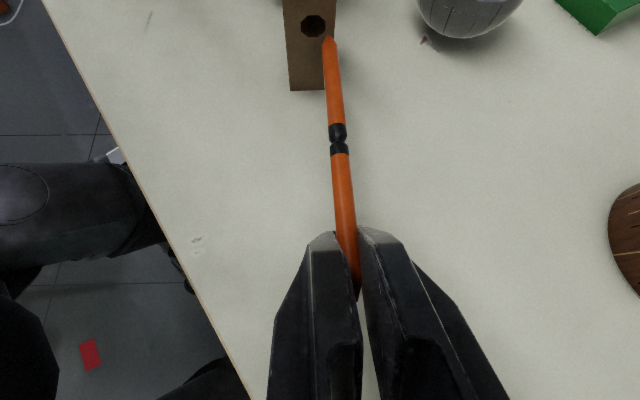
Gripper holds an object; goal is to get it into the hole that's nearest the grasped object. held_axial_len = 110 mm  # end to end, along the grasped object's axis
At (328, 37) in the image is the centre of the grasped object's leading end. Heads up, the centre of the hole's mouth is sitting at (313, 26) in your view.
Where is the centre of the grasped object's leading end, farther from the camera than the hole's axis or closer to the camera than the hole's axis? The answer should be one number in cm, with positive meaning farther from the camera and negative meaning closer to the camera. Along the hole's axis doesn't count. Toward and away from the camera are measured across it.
+0.4
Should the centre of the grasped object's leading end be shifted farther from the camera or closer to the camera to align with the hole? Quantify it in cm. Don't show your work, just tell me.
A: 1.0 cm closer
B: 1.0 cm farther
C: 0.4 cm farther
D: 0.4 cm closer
D
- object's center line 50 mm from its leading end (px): (337, 131)
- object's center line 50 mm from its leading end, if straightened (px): (339, 137)
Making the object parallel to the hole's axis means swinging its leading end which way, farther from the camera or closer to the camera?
closer
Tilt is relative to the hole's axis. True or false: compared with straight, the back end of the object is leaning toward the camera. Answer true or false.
true
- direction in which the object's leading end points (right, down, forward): [-0.05, -0.90, 0.43]
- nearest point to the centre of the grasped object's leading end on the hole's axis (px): (313, 31)
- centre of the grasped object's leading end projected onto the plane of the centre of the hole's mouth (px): (328, 33)
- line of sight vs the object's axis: 38 degrees
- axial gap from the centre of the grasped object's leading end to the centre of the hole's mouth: 0.3 cm
